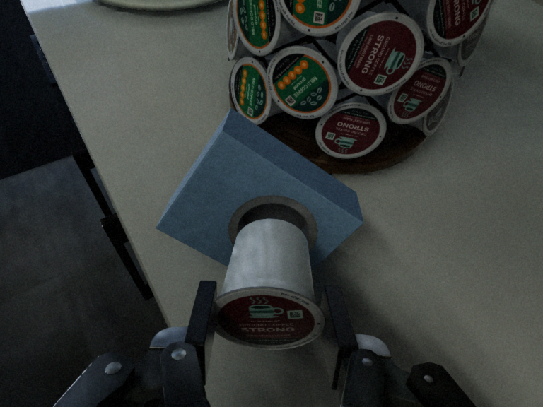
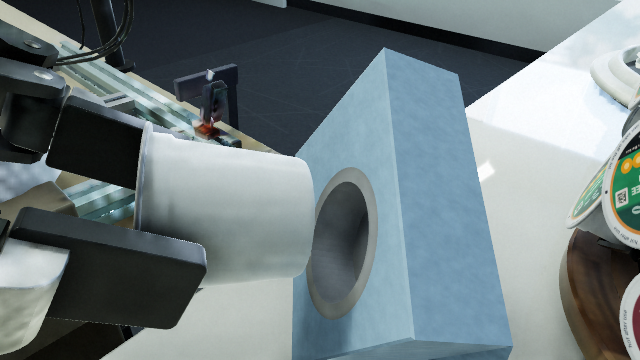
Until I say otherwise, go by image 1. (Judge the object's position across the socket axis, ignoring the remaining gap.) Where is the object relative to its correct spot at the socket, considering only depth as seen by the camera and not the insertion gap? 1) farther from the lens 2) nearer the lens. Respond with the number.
2
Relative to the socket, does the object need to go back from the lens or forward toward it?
Back from the lens, 6 mm.
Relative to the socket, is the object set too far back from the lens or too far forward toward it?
Too far forward toward the lens, 6 mm.
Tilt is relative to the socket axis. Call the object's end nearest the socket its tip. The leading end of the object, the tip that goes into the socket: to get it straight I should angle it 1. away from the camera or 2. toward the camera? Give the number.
1
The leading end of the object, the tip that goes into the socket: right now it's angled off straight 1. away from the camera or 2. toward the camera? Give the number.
2
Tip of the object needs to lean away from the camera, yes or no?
Yes
